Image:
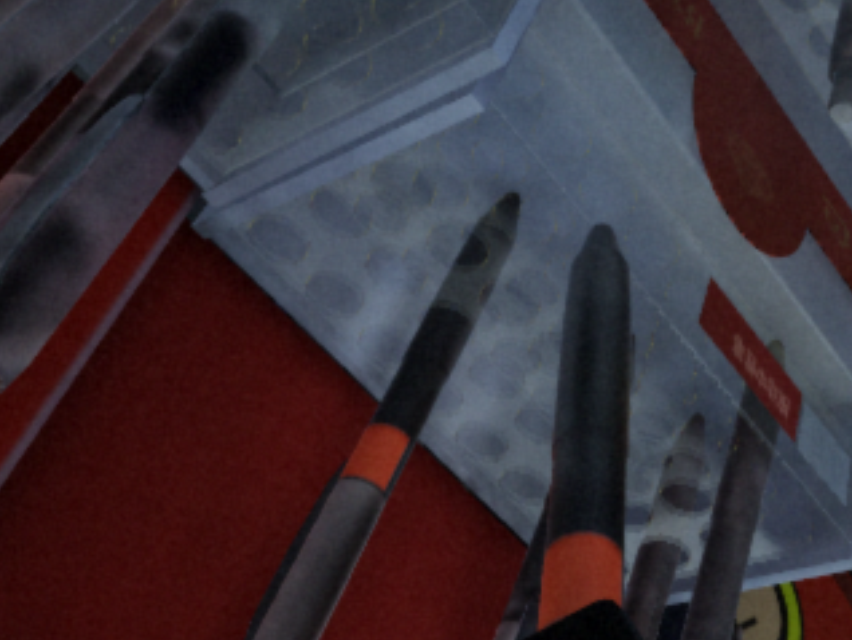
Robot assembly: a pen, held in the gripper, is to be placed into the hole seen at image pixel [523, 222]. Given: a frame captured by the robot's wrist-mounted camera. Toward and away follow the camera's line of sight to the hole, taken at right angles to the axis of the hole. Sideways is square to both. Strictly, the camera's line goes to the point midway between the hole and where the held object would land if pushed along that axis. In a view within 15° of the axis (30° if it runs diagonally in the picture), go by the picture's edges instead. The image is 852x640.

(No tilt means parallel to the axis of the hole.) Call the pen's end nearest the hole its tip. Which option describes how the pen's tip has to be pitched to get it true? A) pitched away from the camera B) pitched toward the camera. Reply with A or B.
B
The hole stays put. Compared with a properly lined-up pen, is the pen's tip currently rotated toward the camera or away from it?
The tip is rotated 12° away from the camera.
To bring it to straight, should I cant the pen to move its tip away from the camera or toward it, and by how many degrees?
Tip toward the camera, 12°
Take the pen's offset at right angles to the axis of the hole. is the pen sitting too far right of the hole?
yes
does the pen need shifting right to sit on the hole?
no
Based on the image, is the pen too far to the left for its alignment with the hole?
No
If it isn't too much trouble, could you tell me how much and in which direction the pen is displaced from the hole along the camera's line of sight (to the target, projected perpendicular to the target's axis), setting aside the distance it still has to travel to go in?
20.2 mm toward the camera
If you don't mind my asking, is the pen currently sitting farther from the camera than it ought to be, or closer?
closer
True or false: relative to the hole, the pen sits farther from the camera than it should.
False
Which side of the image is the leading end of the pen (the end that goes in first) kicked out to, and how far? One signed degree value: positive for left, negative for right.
8°
